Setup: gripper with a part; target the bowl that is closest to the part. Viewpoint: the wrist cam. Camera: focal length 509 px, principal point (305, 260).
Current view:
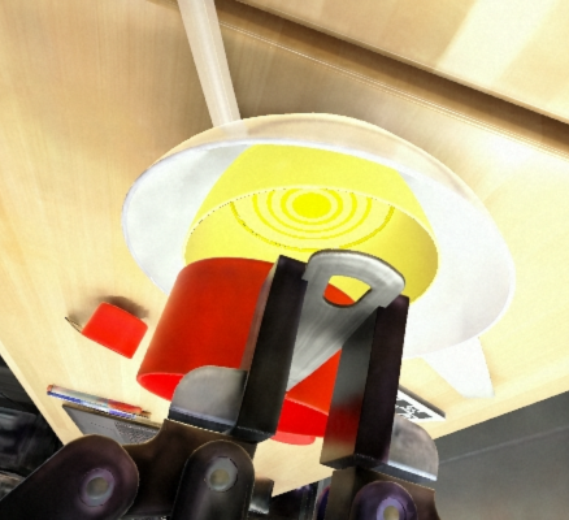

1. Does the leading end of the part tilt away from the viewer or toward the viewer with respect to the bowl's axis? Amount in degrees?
toward, 5.7 deg
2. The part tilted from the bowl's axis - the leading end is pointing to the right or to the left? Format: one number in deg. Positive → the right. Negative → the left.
1.1
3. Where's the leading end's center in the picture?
(272, 301)
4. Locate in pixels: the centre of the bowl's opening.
(309, 281)
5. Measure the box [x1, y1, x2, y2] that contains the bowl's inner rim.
[126, 144, 506, 358]
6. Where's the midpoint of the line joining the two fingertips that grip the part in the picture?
(332, 291)
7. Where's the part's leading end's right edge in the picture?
(363, 324)
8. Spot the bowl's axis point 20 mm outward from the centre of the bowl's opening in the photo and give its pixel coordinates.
(301, 320)
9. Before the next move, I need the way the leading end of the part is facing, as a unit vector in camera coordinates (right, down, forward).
[0.22, -0.87, 0.45]
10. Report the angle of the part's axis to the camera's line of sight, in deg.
68.9 deg
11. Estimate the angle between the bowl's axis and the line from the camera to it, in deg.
60.1 deg
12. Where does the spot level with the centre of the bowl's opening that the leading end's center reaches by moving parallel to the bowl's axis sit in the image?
(279, 274)
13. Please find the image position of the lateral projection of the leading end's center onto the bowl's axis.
(303, 309)
